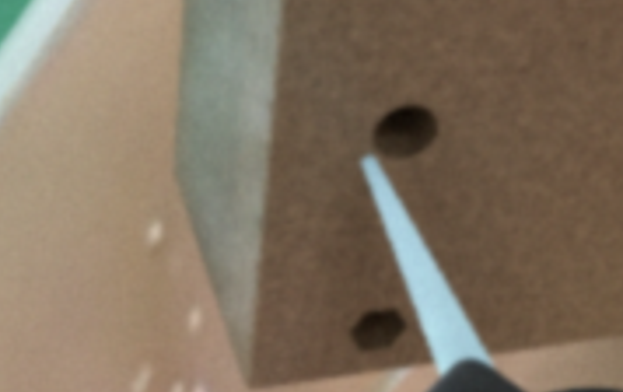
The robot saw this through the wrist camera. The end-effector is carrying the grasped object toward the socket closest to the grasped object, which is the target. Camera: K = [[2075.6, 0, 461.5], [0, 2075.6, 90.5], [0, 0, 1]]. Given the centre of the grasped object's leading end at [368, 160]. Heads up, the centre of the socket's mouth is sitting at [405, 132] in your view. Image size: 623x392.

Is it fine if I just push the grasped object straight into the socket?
Not yet. Tilt the grasped object's rear end 5 degrees toward the viewer, pivoting on its leading end. Move the grasped object 4 mm to the right. Then guide it straight in.
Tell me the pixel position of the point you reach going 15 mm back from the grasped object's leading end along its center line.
[419, 270]
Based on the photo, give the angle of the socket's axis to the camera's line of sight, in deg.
43 degrees
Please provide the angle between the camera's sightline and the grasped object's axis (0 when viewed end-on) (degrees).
49 degrees
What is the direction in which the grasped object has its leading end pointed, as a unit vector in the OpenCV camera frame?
[-0.35, -0.66, 0.67]
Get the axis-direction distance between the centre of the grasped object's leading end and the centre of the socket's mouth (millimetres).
1 mm
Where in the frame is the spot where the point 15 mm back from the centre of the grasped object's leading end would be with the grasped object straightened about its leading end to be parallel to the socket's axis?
[413, 262]
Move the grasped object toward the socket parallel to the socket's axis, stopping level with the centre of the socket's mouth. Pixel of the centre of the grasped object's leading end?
[365, 153]
